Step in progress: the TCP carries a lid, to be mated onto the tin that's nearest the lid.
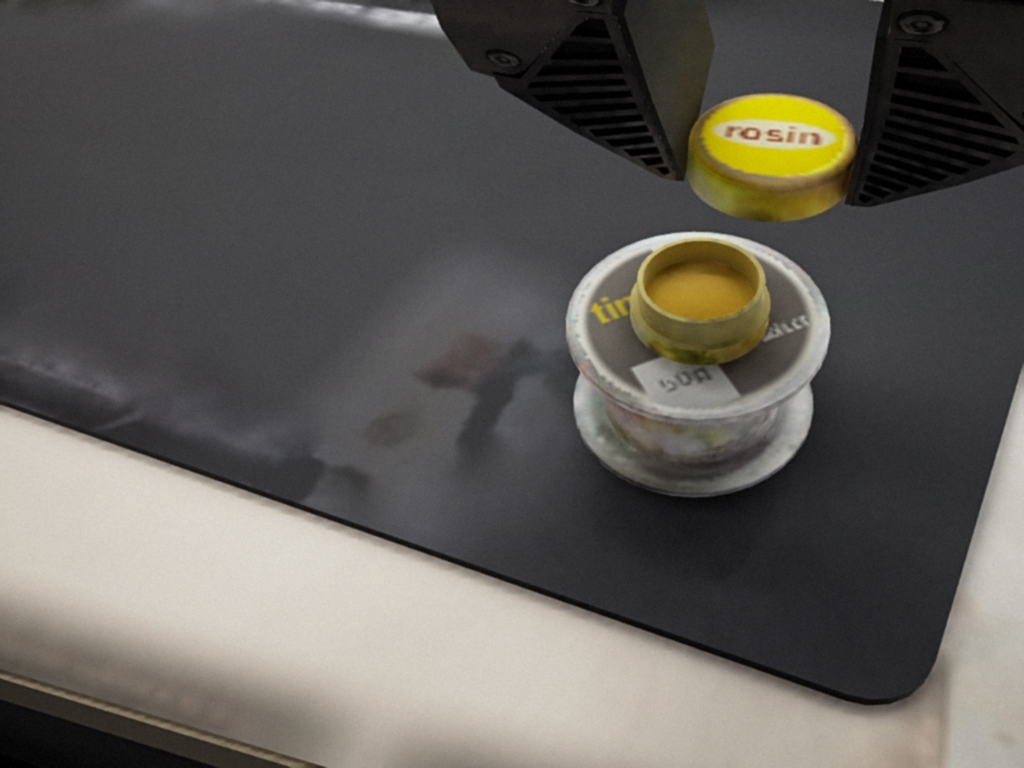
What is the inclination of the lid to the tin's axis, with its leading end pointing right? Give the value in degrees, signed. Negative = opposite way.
-0.7

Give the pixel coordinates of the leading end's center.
(768, 171)

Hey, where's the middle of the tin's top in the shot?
(700, 278)

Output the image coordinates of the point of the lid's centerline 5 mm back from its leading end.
(771, 148)

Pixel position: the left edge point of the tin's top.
(636, 274)

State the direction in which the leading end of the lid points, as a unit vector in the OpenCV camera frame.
[0.10, 0.66, 0.74]

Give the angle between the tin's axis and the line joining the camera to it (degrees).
47.1

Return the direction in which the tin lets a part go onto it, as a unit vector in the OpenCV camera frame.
[0.11, 0.65, 0.75]

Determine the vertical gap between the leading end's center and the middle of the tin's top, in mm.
27.4

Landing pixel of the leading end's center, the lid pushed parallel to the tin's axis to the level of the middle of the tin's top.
(755, 278)
